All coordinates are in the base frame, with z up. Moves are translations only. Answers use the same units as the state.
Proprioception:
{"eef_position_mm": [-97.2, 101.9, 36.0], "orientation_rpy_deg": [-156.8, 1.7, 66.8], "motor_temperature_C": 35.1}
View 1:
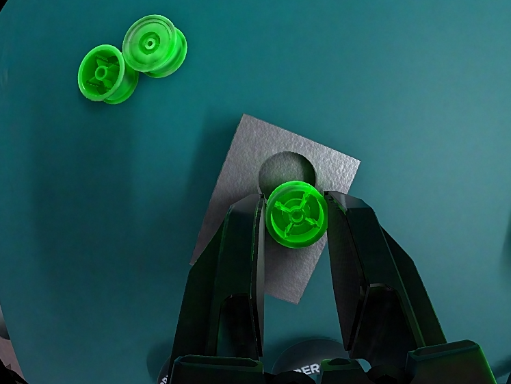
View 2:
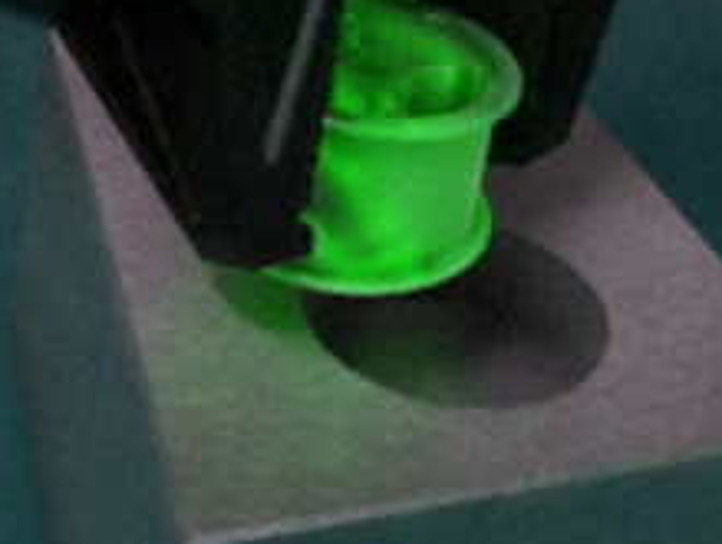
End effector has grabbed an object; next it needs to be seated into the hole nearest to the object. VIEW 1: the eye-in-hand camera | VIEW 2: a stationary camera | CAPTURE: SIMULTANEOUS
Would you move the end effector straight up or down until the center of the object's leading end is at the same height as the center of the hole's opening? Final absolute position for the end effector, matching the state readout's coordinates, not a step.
[-97.2, 101.9, 32.6]
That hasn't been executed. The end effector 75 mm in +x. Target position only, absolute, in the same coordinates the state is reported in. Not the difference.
[-22.2, 101.9, 36.0]
